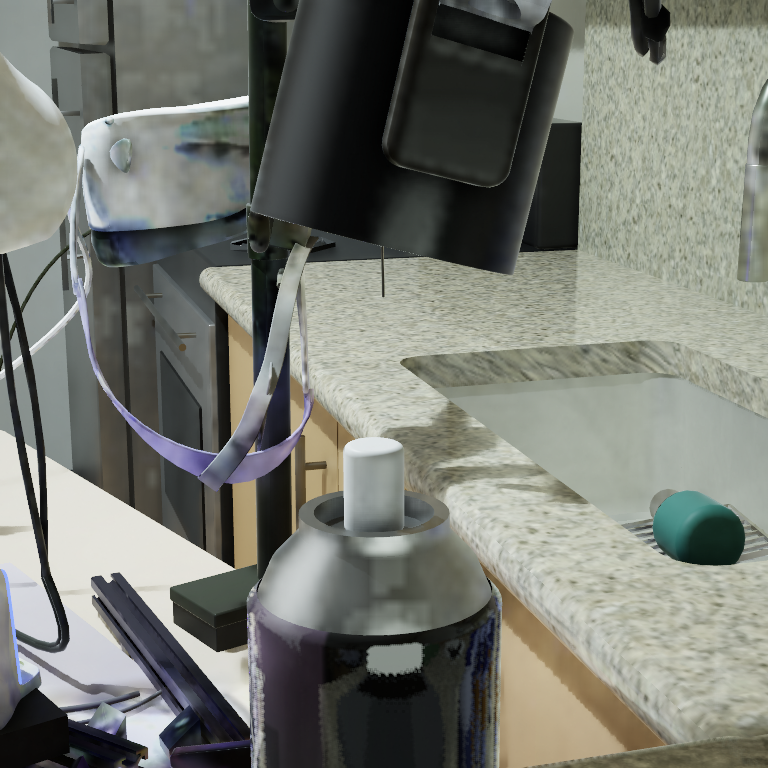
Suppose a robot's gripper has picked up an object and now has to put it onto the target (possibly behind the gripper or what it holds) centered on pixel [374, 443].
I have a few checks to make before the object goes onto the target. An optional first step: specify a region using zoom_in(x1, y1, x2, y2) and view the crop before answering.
zoom_in(230, 100, 610, 480)
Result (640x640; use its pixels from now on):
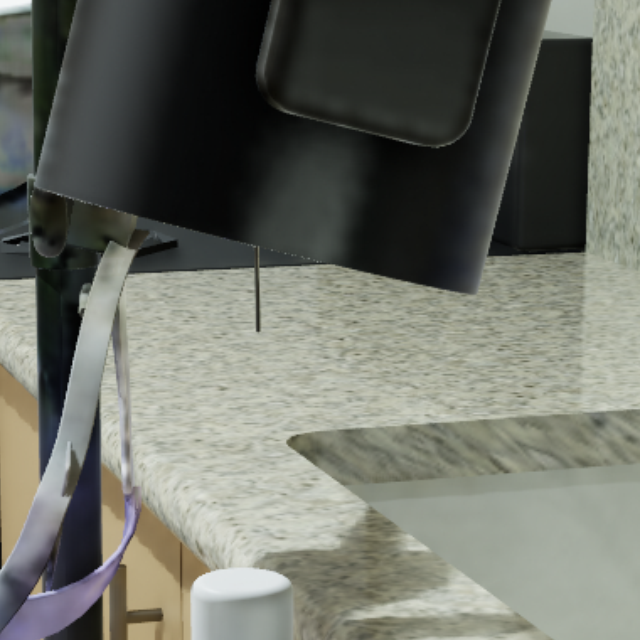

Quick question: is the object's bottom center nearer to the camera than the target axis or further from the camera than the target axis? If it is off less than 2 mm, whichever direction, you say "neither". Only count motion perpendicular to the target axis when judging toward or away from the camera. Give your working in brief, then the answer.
Bottom at (255, 241), target at (242, 579)
Gap along the axis ≈ 39.4 mm
Pushed straight on, it lands at (255, 577)
Its miss has a component of 2.0 px further from the camera
Scale that way ≈ 2.43 px/mm
Offset = 2.0 / 2.43 = 0.8 mm
So: neither

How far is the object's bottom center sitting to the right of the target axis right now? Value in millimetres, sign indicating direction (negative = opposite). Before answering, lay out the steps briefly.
Bottom at (255, 241), target at (242, 579)
Gap along the axis ≈ 39.4 mm
Pushed straight on, it lands at (255, 577)
Its miss has a component of 12.5 px to the right
Scale that way ≈ 8.58 px/mm
Offset = 12.5 / 8.58 = 1.5 mm
So: 1.5

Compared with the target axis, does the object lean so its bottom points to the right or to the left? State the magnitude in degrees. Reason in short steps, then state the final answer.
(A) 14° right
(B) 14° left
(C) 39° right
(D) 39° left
Bottom at (255, 241)
10 mm back along its center line: (276, 154)
If it were straight, that would be at (255, 152)
The difference has a component of 21.6 px to the right
At about 8.92 px/mm, that's 21.6 / 8.92 = 2.4 mm
Its tail end leans asin(2.4 / 10) = 14° that way, so its bottom points to the left
So: B

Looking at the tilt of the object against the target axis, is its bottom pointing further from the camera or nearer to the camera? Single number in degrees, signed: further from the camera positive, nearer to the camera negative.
-7

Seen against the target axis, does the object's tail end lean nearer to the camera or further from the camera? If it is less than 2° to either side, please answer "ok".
further

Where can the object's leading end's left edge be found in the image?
(34, 186)

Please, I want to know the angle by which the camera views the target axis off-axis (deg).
74
